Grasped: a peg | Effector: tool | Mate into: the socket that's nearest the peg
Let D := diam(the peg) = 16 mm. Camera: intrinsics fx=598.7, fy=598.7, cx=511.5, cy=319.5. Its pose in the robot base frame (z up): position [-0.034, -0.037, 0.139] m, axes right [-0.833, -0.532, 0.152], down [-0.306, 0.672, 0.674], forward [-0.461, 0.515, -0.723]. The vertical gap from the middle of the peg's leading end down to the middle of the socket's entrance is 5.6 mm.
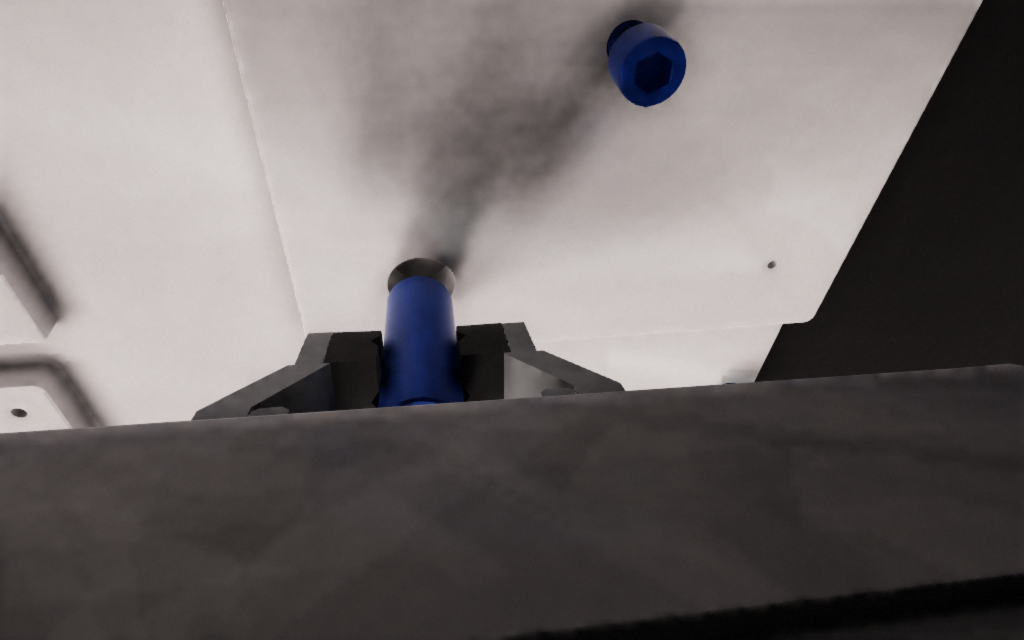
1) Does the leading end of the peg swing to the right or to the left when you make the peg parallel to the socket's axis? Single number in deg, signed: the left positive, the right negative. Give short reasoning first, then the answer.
Leading end at (419, 304)
30 mm back along its center line: (421, 373)
If it were straight, that would be at (425, 396)
The difference has a component of 2.9 px to the left
At about 4.84 px/mm, that's 2.9 / 4.84 = 0.6 mm
Its tail end leans asin(0.6 / 30) = 1° that way, so its leading end points to the right
Answer: 1

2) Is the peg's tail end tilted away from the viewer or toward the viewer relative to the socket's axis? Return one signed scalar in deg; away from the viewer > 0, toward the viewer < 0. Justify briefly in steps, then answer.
Leading end at (419, 304)
30 mm back along its center line: (421, 373)
If it were straight, that would be at (425, 396)
The difference has a component of 20.6 px toward the viewer
At about 3.17 px/mm, that's 20.6 / 3.17 = 6.5 mm
Its tail end leans asin(6.5 / 30) = 13° that way, so its leading end points away from the viewer
Answer: -13

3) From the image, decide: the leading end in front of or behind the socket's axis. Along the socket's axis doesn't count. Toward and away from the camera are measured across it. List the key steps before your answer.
Leading end at (419, 304), socket at (421, 284)
Gap along the axis ≈ 5.6 mm
Pushed straight in, it lands at (418, 289)
Its miss has a component of 4.7 px away from the viewer
Scale that way ≈ 3.04 px/mm
Offset = 4.7 / 3.04 = 1.5 mm
Answer: Behind

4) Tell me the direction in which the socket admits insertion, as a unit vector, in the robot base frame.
[0.00, 0.00, -1.00]

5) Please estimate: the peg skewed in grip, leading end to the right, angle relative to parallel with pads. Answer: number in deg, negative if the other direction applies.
0

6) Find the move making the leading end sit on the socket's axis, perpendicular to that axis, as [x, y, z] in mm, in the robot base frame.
[0.1, -1.7, 0.0]

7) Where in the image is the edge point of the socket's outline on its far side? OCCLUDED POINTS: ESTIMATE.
(423, 309)

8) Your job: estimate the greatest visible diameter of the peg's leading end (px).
65 px

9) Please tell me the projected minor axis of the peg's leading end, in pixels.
56 px

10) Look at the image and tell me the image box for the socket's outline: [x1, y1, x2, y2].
[388, 258, 454, 309]

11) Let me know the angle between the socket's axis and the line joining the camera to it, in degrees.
39°

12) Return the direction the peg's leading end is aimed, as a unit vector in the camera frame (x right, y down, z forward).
[-0.14, -0.50, 0.85]
